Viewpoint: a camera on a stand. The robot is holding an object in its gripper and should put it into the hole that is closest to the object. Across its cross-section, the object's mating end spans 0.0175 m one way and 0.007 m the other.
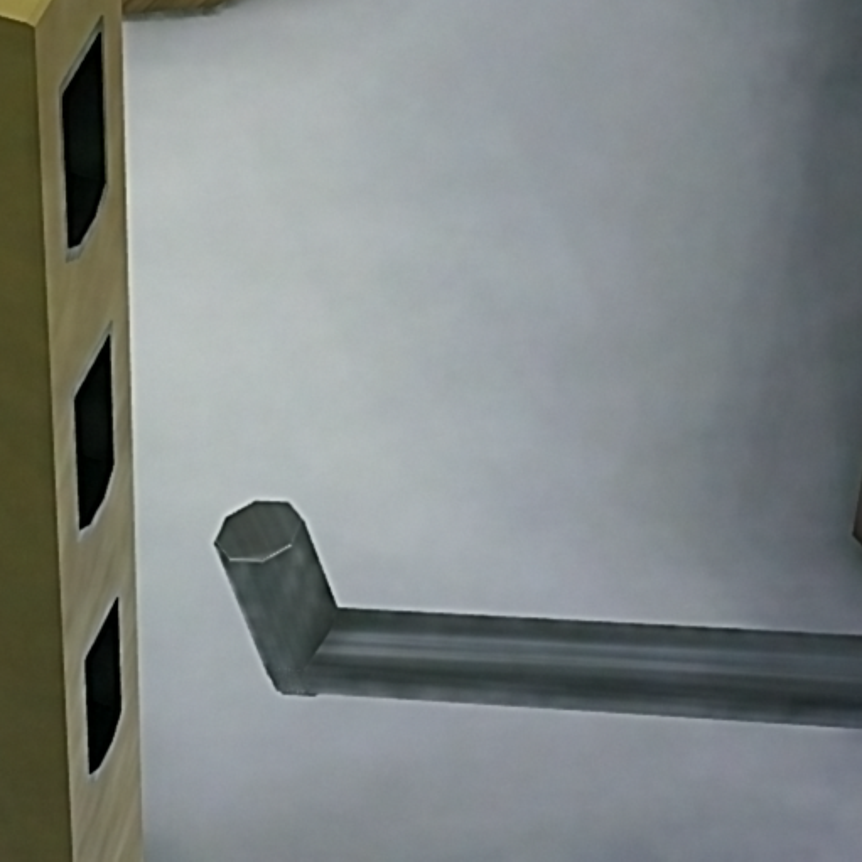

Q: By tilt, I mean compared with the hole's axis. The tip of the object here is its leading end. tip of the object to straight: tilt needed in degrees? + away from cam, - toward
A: -12°
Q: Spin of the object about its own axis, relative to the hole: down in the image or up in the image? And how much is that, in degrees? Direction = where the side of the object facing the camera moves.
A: 0 degrees
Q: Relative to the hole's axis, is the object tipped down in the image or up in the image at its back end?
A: up
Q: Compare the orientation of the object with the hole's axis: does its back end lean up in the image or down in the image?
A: up
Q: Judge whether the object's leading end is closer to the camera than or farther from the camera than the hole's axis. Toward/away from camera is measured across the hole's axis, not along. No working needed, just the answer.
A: farther
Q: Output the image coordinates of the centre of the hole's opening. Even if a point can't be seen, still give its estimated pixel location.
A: [94, 439]
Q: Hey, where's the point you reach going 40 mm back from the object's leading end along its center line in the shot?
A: [720, 627]
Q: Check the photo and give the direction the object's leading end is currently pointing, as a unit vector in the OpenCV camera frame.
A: [-0.88, 0.00, 0.47]
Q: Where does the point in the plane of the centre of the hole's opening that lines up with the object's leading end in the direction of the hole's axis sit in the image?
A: [70, 547]
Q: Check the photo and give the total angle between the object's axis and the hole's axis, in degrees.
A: 18 degrees
